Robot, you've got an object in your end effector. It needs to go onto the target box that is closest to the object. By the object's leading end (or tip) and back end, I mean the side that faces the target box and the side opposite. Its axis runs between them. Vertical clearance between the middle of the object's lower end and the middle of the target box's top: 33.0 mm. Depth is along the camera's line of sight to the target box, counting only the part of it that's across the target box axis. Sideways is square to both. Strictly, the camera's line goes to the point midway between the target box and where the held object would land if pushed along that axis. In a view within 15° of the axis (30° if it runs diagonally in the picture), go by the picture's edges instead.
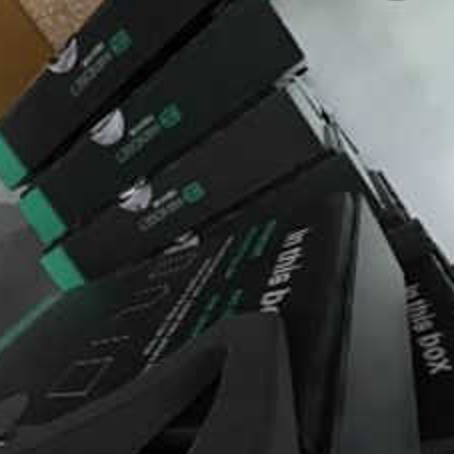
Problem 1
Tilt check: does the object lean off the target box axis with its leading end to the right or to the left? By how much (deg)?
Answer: 2 degrees right
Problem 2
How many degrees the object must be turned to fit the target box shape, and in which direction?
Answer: 6° counterclockwise
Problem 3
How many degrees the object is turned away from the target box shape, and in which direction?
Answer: 6° clockwise
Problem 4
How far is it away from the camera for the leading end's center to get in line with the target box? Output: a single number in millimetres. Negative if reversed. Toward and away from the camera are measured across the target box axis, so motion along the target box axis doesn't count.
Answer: +2
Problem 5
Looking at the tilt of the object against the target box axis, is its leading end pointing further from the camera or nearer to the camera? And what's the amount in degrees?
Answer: 9 degrees nearer
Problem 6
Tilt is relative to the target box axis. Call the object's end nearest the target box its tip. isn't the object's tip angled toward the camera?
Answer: yes
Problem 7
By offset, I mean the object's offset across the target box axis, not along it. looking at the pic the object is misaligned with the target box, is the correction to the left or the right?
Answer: to the right
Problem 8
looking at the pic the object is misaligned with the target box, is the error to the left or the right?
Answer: to the left
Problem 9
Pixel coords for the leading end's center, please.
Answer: [174, 286]
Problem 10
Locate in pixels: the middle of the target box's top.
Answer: [199, 267]
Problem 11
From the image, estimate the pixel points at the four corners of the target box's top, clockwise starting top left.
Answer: [76, 301], [343, 147], [389, 215], [106, 344]
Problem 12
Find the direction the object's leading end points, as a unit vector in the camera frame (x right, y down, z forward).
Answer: [0.47, -0.41, 0.78]
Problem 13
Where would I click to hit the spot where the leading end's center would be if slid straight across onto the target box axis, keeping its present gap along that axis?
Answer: [182, 295]
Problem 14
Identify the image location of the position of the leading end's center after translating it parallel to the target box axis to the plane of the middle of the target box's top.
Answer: [192, 259]
